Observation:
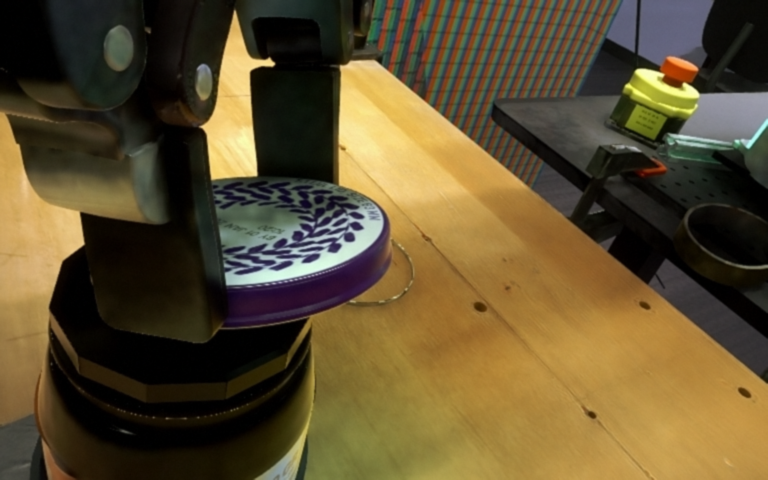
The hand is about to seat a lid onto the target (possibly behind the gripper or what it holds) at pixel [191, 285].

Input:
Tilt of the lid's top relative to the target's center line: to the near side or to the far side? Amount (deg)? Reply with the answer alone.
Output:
Far side, 15°
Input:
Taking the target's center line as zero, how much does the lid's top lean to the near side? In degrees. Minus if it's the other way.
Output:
-15
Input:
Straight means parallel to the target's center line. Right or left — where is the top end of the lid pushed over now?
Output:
It is pushed over to the left.
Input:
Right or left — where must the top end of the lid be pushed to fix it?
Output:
It must be pushed to the right.
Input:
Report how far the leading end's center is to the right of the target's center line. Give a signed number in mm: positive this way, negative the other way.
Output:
13
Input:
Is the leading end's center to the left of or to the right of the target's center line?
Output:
Right
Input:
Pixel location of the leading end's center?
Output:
x=249, y=252
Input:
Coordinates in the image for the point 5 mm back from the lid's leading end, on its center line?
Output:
x=248, y=232
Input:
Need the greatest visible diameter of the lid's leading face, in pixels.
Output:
302 px
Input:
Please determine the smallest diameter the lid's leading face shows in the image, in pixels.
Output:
126 px
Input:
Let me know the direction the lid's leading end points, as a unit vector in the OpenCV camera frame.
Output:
[-0.02, 0.91, 0.40]
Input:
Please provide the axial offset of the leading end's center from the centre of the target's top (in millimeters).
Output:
12 mm
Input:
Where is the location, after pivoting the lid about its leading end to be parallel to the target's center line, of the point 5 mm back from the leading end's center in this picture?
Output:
x=251, y=235
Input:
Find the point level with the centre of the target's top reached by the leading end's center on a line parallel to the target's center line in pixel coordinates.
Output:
x=245, y=288
